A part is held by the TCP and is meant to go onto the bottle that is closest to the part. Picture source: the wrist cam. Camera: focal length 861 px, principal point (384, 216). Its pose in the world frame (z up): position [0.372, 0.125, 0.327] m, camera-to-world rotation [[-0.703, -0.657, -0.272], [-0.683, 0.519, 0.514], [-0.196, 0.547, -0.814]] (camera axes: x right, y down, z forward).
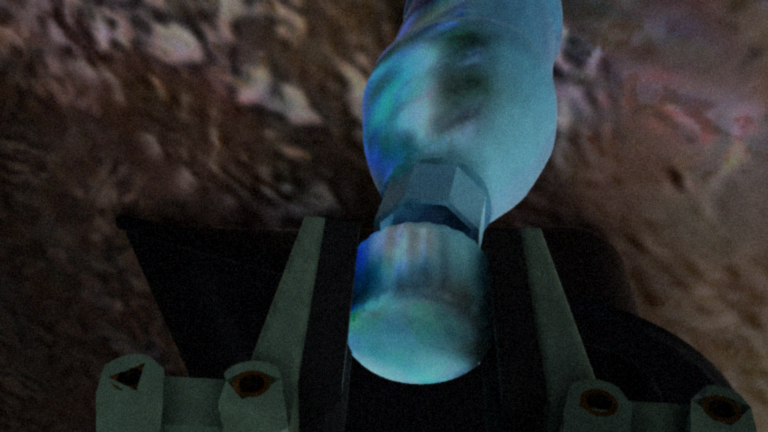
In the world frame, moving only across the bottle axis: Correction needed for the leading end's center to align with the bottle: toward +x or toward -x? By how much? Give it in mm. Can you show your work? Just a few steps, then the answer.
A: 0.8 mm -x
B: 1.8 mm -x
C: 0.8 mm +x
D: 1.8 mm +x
Move to the right ≈ -0.3 mm, along [-0.83, -0.55, 0.00]
Move away from the viewer ≈ 1.9 mm, along [-0.55, 0.83, 0.00]
x: -0.3 × -0.83 + 1.9 × -0.55 = -0.8 mm
=> A

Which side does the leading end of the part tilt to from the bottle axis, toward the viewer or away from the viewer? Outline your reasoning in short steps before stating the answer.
Leading end at (419, 272)
10 mm back along its center line: (418, 306)
If it were straight, that would be at (411, 300)
The difference has a component of 4.5 px away from the viewer
At about 3.58 px/mm, that's 4.5 / 3.58 = 1.3 mm
Its tail end leans asin(1.3 / 10) = 7° that way, so its leading end points toward the viewer
=> Toward

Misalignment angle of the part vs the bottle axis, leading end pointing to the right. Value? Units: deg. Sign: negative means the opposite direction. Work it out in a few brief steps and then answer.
Leading end at (419, 272)
10 mm back along its center line: (418, 306)
If it were straight, that would be at (411, 300)
The difference has a component of 8.3 px to the right
At about 4.7 px/mm, that's 8.3 / 4.7 = 1.8 mm
Its tail end leans asin(1.8 / 10) = 10° that way, so its leading end points to the left
=> -10

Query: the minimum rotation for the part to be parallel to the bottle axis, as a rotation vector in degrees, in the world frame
[0, 13, 0]

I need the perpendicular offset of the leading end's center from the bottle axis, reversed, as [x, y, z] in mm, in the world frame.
[-0.8, 1.8, 0.0]

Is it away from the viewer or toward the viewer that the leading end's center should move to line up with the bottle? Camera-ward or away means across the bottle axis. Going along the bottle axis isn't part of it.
Away

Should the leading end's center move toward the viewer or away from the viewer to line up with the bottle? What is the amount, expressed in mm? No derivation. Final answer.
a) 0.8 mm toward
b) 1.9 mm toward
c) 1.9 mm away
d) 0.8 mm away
c

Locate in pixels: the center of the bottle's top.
(425, 242)

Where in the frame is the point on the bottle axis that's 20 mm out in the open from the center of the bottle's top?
(411, 295)

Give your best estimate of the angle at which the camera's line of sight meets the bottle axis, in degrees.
36

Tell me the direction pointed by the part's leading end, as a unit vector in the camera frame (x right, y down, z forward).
[0.04, -0.68, 0.73]

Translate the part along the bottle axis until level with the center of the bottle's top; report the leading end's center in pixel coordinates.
(428, 237)
